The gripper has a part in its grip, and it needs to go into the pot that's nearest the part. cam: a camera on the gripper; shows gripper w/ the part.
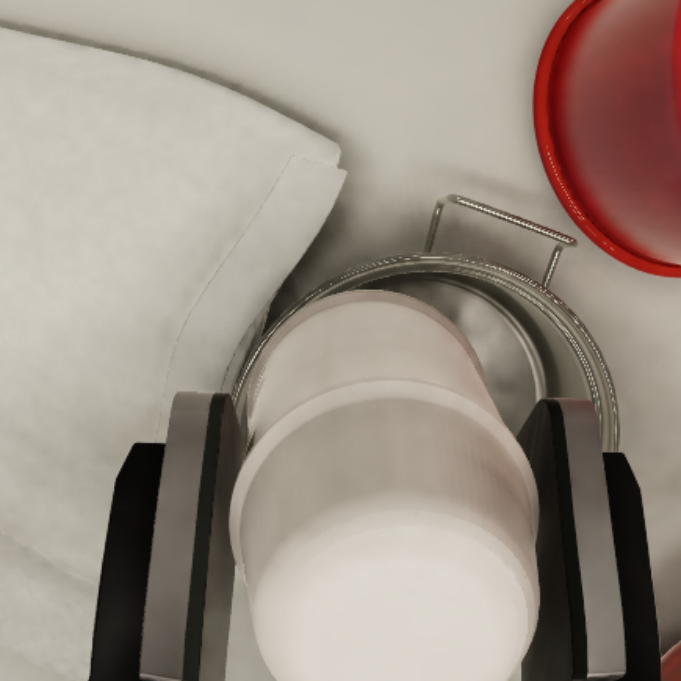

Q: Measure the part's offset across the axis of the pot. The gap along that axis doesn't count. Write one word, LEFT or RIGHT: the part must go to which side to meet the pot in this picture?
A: RIGHT
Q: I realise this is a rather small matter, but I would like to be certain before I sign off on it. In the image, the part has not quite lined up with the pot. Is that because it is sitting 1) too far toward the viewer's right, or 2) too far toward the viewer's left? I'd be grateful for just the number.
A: 2
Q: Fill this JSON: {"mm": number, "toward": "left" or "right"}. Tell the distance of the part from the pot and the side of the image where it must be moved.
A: {"mm": 9.8, "toward": "right"}
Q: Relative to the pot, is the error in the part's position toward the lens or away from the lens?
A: Toward the lens
